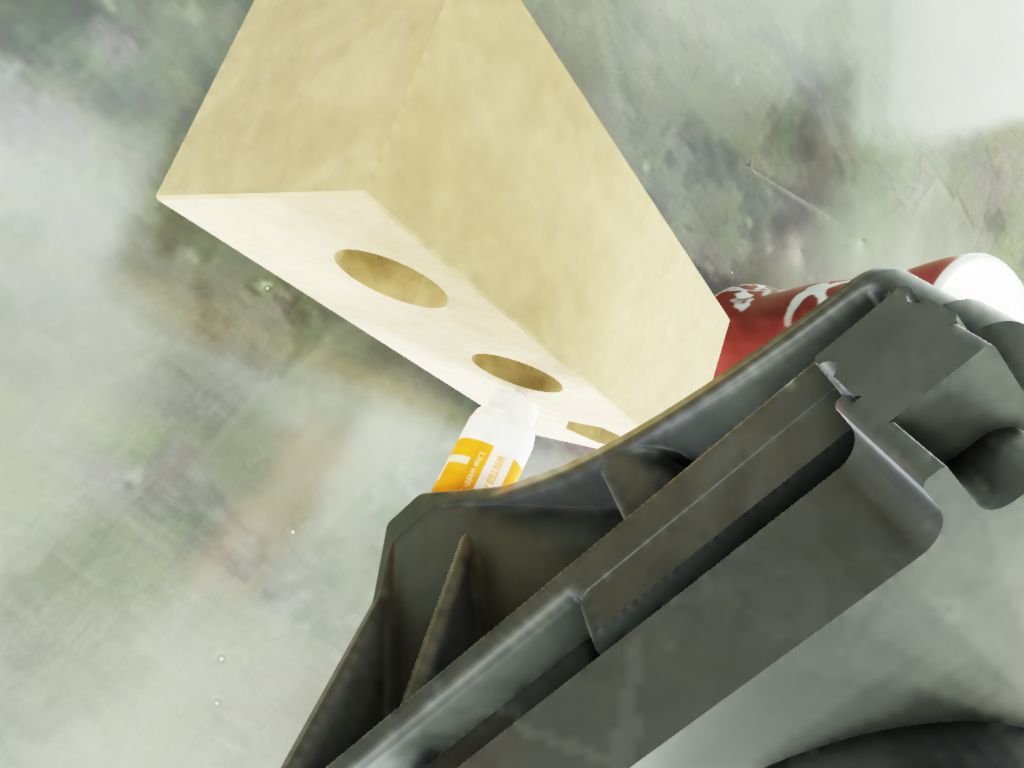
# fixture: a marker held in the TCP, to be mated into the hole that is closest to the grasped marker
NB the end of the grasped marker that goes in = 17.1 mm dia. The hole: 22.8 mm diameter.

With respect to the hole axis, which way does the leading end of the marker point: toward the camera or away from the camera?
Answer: Away
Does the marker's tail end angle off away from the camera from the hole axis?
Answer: No
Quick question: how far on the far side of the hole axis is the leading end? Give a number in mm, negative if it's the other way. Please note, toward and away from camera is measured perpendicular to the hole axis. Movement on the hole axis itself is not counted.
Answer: 10.4
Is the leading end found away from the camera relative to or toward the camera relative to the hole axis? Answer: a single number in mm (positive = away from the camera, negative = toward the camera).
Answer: 10.4
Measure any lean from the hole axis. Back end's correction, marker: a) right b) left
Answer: a
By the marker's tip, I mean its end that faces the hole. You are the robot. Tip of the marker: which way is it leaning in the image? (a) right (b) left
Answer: a
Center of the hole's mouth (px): x=517, y=373
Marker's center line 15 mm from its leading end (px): x=497, y=440
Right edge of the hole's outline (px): x=562, y=389
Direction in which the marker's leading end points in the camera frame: [0.41, -0.81, 0.42]
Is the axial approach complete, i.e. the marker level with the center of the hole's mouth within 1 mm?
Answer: Yes
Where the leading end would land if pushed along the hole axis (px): x=523, y=386
